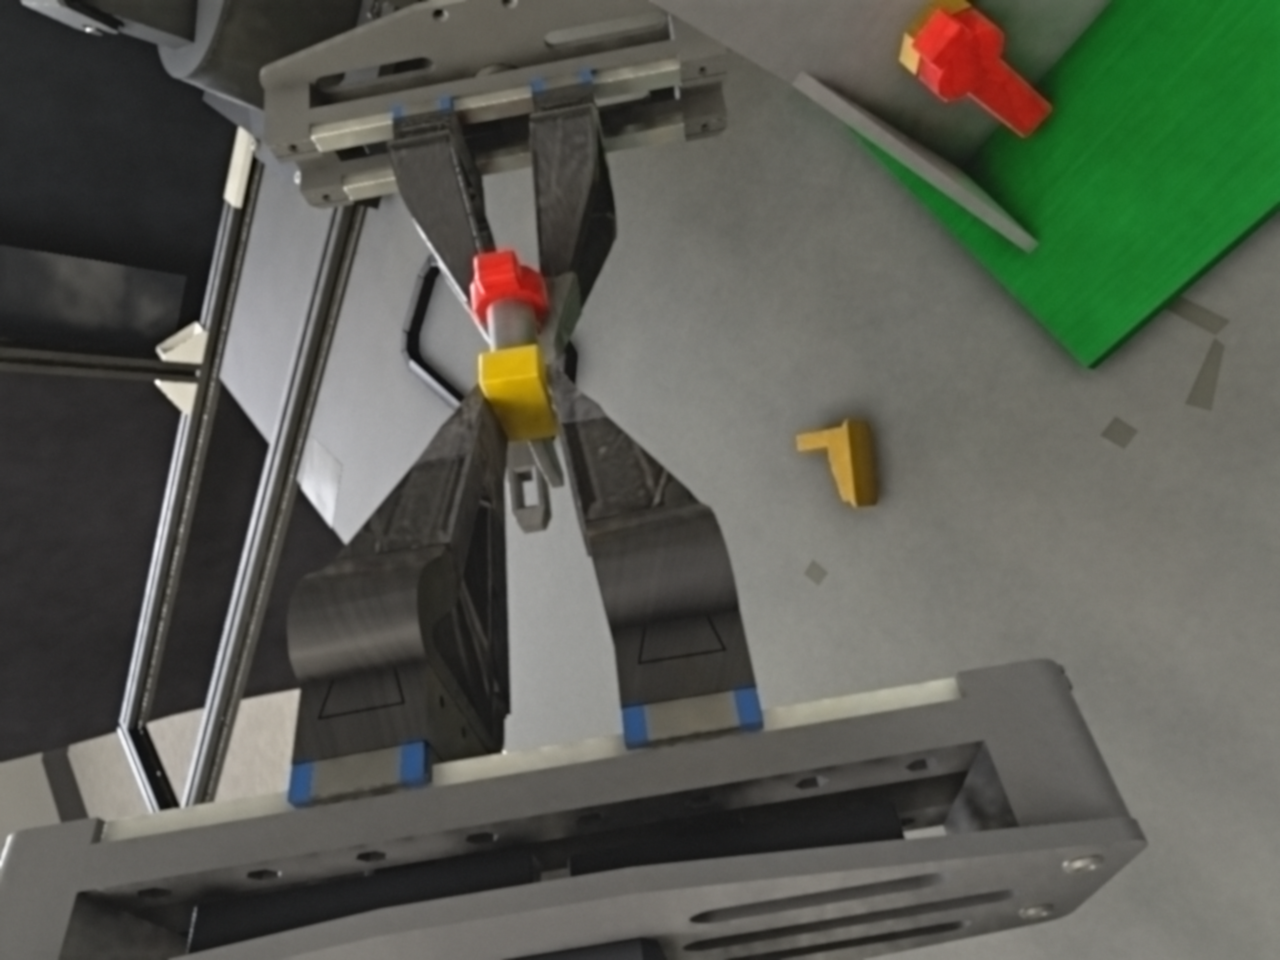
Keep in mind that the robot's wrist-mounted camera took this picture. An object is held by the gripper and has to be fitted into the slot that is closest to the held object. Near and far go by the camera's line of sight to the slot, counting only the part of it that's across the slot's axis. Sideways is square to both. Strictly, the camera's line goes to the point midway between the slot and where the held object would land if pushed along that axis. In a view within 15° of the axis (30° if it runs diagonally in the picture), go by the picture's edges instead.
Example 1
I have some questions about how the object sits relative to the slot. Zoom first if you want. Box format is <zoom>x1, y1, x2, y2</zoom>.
<zoom>490, 420, 630, 560</zoom>
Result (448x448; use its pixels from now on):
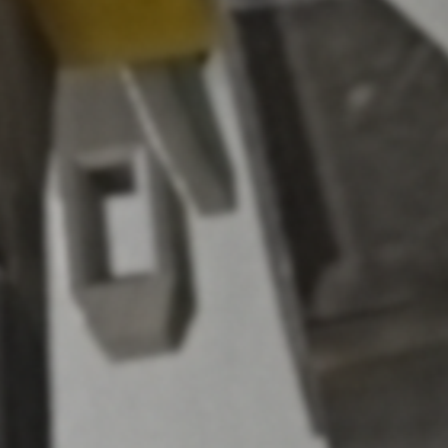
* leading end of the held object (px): (217, 196)
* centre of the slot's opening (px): (113, 214)
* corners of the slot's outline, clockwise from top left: (79, 161), (136, 151), (148, 269), (90, 279)
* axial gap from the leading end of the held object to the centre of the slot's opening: 3.2 mm
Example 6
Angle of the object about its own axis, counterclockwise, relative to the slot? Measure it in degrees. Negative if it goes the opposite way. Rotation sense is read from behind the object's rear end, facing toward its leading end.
-1.9
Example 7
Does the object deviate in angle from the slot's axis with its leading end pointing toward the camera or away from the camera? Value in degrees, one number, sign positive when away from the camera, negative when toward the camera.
-7.7
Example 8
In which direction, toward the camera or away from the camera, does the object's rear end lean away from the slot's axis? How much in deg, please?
7.7° away
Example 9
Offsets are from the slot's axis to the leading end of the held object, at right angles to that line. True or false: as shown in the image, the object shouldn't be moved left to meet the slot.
False
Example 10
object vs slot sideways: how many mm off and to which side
7.6 mm, right
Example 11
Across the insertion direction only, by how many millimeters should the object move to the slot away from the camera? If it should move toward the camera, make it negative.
+4.6 mm
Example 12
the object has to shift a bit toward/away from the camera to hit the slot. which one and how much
away, 4.6 mm
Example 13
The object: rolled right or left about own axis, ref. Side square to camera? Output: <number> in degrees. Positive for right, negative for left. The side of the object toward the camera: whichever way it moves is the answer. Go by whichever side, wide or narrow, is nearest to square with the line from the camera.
-16.7
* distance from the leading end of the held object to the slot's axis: 8.9 mm
